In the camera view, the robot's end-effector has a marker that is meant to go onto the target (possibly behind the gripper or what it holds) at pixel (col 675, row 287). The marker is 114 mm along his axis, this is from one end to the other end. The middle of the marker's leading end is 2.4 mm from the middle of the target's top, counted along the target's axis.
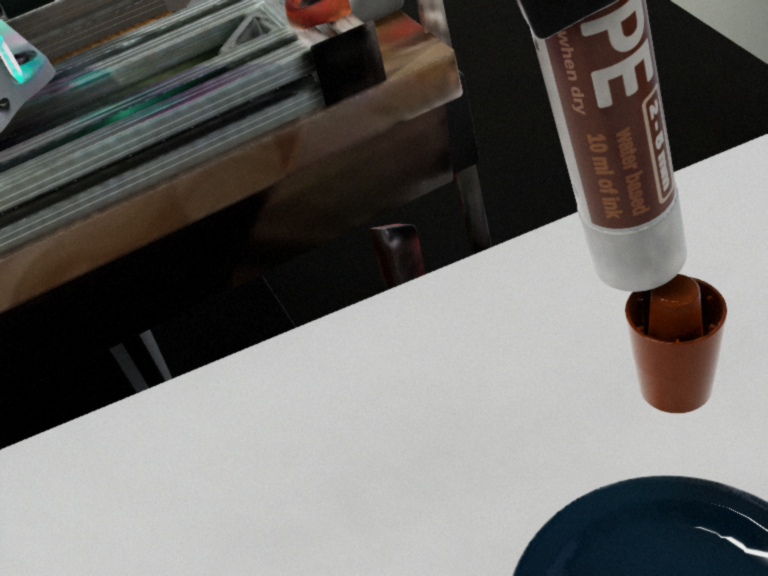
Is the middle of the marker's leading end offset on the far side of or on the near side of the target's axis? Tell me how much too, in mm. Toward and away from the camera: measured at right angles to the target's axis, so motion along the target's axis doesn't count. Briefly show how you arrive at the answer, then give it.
Bottom at (639, 256), target at (675, 287)
Gap along the axis ≈ 2.4 mm
Pushed straight on, it lands at (639, 265)
Its miss has a component of 22.6 px to the far side
Scale that way ≈ 3.63 px/mm
Offset = 22.6 / 3.63 = 6.2 mm
So: 6.2 mm to the far side
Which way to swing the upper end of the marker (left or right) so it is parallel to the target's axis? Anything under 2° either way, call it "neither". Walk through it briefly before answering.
Bottom at (639, 256)
50 mm back along its center line: (593, 43)
If it were straight, that would be at (629, 22)
The difference has a component of 36.2 px left
At about 6.59 px/mm, that's 36.2 / 6.59 = 5.5 mm
Its upper end leans asin(5.5 / 50) = 6° that way, so its bottom points right
So: right
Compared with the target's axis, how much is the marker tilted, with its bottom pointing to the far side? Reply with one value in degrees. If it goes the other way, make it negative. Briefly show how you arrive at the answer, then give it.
Bottom at (639, 256)
50 mm back along its center line: (593, 43)
If it were straight, that would be at (629, 22)
The difference has a component of 14.9 px to the near side
At about 3.29 px/mm, that's 14.9 / 3.29 = 4.5 mm
Its upper end leans asin(4.5 / 50) = 5° that way, so its bottom points to the far side
So: +5
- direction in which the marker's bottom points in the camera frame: [0.33, 0.64, 0.69]
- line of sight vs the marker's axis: 43°
